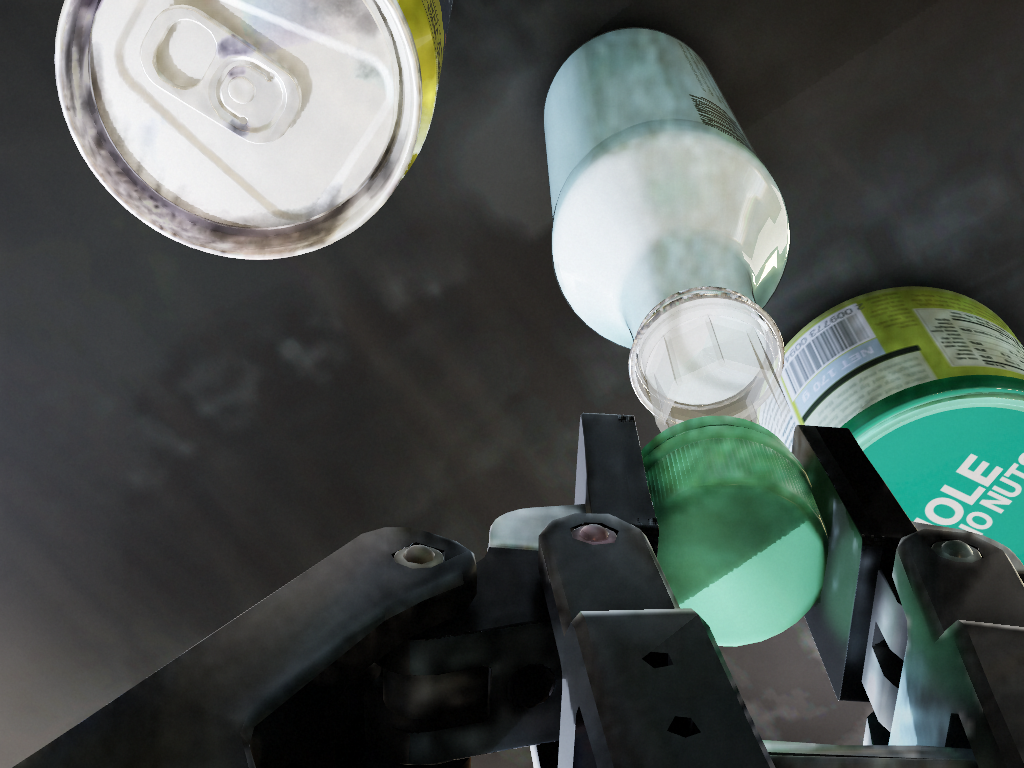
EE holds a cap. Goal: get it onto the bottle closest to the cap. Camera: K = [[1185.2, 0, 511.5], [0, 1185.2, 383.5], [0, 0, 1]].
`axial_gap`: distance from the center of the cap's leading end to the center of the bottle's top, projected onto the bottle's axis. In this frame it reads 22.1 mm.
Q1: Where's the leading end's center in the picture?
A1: [712, 495]

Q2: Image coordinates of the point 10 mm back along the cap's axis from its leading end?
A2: [722, 531]

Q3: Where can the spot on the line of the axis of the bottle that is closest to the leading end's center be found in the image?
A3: [748, 499]

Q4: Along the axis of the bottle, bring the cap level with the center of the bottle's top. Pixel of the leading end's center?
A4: [690, 413]

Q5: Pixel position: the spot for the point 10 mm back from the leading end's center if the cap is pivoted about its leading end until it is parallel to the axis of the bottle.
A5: [723, 538]

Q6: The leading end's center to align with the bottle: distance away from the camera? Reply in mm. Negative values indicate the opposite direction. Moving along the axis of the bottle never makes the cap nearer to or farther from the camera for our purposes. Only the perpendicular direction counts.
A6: 2.3

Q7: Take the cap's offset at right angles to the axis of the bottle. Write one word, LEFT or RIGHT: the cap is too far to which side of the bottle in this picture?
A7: LEFT

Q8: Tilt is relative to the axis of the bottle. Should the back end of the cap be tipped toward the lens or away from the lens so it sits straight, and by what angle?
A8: Away from the lens, 7°

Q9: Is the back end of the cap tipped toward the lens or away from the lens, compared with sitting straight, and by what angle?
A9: Toward the lens, 7°

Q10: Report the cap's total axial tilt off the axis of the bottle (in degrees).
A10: 7
